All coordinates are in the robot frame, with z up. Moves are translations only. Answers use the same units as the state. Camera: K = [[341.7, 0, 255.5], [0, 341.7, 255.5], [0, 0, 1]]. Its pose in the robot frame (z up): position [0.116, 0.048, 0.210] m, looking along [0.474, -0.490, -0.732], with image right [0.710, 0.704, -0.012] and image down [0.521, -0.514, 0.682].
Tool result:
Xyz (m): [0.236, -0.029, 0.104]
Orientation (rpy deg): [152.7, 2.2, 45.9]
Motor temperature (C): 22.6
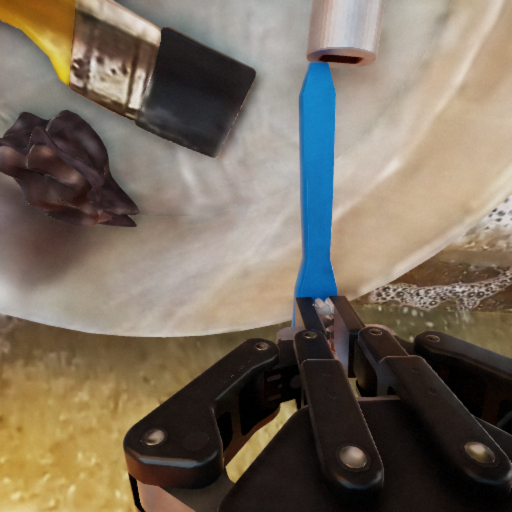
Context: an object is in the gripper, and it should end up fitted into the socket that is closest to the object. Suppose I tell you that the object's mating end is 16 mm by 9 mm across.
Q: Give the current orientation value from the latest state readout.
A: [152.7, 2.2, 45.9]
